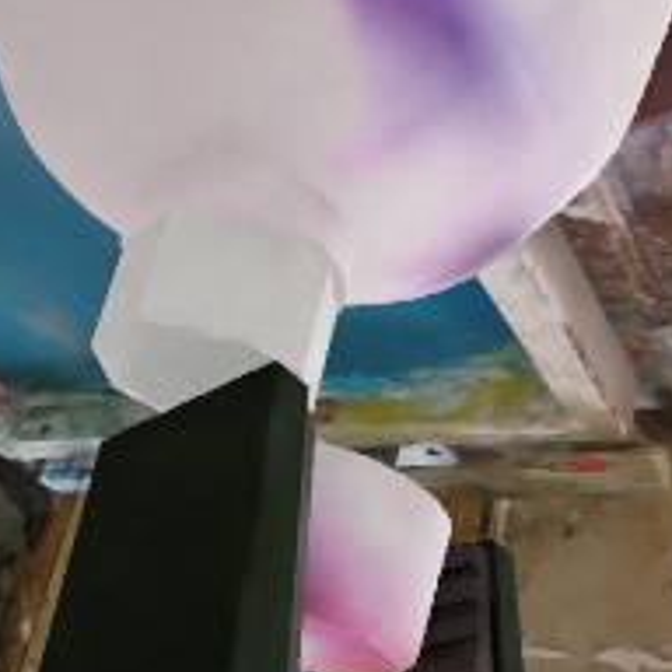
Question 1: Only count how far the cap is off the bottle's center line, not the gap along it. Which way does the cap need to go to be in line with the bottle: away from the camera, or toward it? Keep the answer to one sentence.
It needs to go toward the camera.
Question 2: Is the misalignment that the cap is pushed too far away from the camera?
Yes
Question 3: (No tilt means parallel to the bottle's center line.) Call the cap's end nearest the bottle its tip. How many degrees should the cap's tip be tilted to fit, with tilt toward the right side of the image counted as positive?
-4.6°
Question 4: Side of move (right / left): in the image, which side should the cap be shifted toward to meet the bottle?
Left
